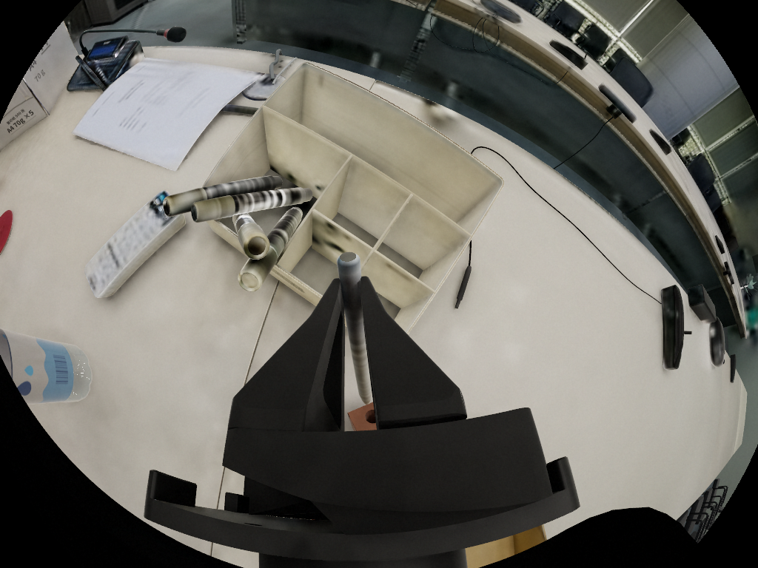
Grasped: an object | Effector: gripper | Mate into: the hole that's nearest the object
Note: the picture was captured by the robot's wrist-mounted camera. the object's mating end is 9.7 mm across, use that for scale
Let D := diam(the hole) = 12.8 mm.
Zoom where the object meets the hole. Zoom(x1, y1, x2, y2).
zoom(320, 330, 420, 430)
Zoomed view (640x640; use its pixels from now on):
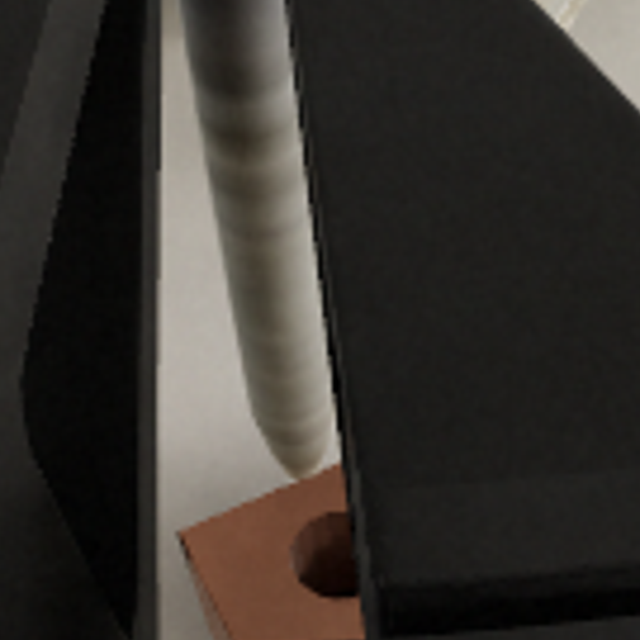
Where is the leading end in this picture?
(301, 461)
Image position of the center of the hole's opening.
(339, 555)
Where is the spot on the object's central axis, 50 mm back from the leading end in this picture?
(270, 244)
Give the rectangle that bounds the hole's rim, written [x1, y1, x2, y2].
[290, 511, 388, 599]
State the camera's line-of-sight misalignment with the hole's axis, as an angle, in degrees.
22.0°
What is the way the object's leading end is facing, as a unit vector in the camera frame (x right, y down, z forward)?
[0.02, 0.75, 0.66]
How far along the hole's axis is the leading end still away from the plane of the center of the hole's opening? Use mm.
27.5 mm
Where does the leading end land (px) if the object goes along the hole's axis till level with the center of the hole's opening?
(314, 545)
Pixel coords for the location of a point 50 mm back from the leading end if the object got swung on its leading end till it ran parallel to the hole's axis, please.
(268, 246)
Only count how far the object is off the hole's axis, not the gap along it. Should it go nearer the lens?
Yes
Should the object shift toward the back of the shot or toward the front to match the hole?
Toward the front
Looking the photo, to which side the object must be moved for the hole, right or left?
Right
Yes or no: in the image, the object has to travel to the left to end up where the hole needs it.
No
